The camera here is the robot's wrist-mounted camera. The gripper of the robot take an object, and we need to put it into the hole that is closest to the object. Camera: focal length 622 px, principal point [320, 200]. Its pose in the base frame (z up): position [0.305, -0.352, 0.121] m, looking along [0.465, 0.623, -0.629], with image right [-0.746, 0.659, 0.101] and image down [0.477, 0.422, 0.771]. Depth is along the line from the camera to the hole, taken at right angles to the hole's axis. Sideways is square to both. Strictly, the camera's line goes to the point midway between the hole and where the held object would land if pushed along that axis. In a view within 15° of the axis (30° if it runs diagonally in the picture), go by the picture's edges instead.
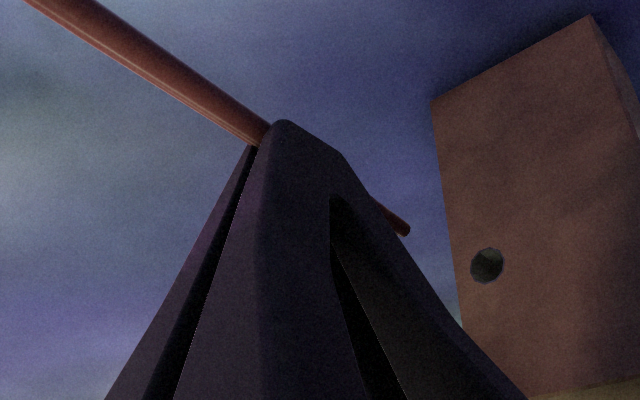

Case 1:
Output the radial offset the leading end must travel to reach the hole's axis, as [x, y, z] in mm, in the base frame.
[-3.2, 0.0, -1.9]
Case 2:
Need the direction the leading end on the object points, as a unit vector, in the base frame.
[-0.04, 1.00, 0.05]
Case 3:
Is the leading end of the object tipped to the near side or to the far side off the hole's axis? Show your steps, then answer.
If it were straight, the object would be seen about 43° from end-on
It's seen about 47° from end-on
Its tail end leans 47 - 43 = 4° to the far side, so its leading end points to the near side
So: Near side
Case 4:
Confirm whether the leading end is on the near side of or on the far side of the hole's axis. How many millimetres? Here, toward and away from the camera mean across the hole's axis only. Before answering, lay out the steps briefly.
Leading end at [404, 230], hole at [487, 265]
Gap along the axis ≈ 26.3 mm
Pushed straight in, it lands at [476, 279]
Its miss has a component of 0.6 px to the far side
Scale that way ≈ 4.01 px/mm
Offset = 0.6 / 4.01 = 0.1 mm
So: Far side, 0.1 mm
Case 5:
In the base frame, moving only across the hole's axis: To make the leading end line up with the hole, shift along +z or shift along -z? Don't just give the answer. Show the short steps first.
Move toward the bottom of the picture ≈ -3.7 mm, along [0.84, 0.00, 0.54]
Move to the far side ≈ -0.1 mm, along [0.54, 0.00, -0.84]
z: -3.7 × 0.54 + -0.1 × -0.84 = -1.9 mm
So: -z
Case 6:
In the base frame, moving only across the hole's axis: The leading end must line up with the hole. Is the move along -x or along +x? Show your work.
Move toward the bottom of the picture ≈ -3.7 mm, along [0.84, 0.00, 0.54]
Move to the far side ≈ -0.1 mm, along [0.54, 0.00, -0.84]
x: -3.7 × 0.84 + -0.1 × 0.54 = -3.2 mm
So: -x
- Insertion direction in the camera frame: [0.66, 0.42, 0.62]
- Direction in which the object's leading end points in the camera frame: [0.69, 0.44, 0.57]
